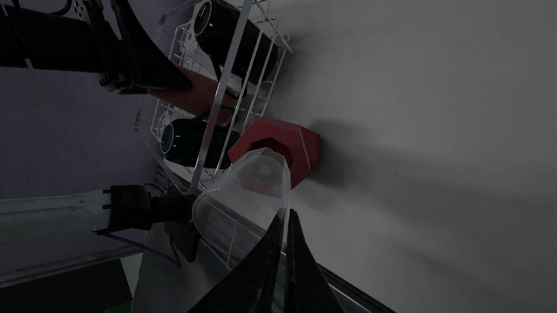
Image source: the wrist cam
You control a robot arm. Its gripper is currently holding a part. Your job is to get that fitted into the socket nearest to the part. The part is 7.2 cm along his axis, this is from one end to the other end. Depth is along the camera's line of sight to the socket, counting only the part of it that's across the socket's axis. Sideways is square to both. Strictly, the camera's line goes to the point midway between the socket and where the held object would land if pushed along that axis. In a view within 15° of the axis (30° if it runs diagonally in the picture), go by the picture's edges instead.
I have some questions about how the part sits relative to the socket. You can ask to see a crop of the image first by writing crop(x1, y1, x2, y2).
crop(210, 90, 380, 260)
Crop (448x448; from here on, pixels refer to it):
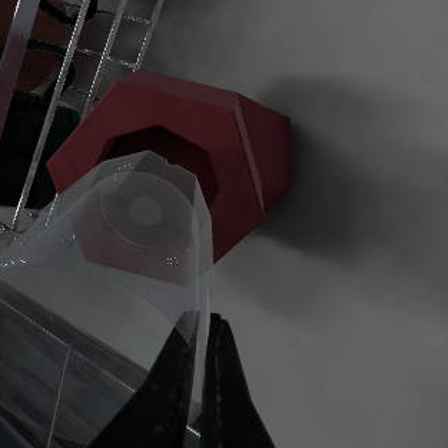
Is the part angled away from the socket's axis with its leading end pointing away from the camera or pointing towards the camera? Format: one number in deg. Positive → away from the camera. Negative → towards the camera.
-10
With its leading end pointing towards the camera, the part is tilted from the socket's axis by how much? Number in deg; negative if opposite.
10
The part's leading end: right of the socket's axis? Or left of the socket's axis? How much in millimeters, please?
0.5 mm right
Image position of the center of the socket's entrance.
(153, 192)
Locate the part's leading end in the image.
(147, 207)
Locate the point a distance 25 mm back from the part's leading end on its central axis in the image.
(129, 248)
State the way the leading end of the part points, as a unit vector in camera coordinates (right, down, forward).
[0.18, -0.47, 0.86]
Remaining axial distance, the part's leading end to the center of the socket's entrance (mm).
15.0 mm
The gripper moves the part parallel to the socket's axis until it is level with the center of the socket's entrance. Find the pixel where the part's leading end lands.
(154, 193)
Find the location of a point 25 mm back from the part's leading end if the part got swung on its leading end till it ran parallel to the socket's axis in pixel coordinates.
(132, 237)
